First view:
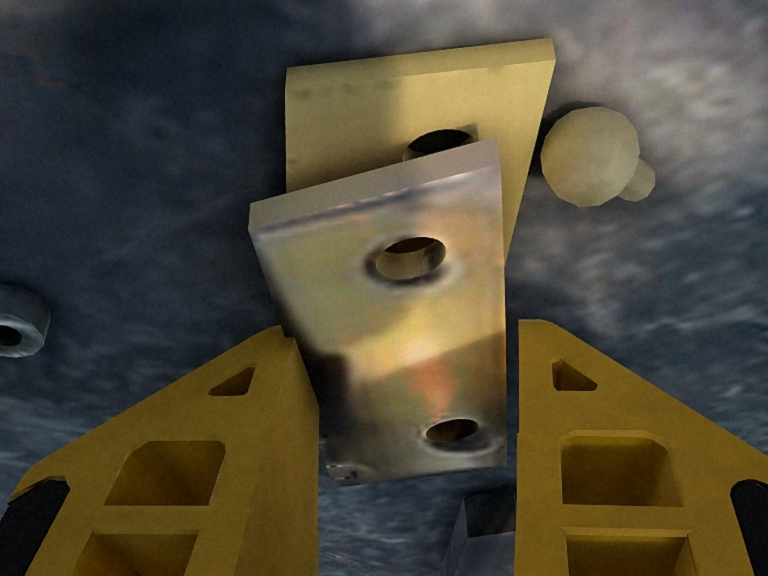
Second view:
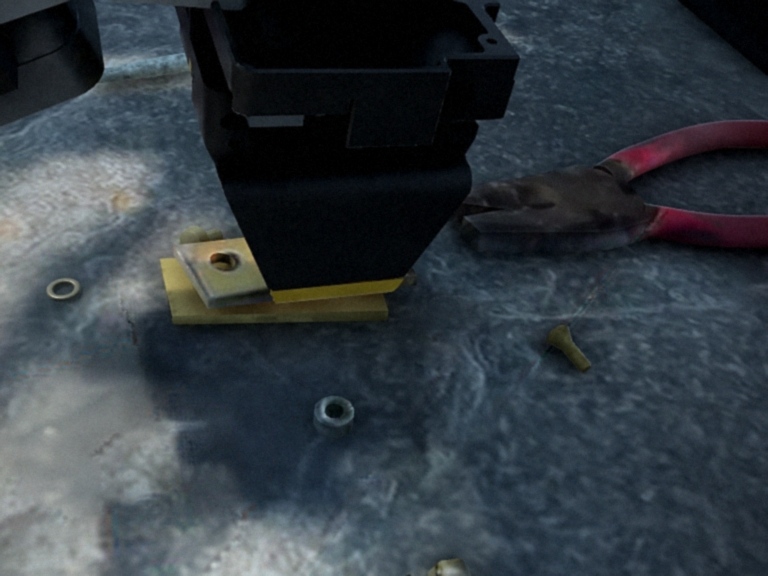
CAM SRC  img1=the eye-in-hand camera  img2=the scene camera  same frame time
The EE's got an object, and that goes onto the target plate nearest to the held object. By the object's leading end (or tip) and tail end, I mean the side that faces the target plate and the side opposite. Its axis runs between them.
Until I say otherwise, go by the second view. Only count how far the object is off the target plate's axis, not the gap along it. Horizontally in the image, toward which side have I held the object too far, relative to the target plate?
The right.

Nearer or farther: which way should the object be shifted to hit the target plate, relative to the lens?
Nearer
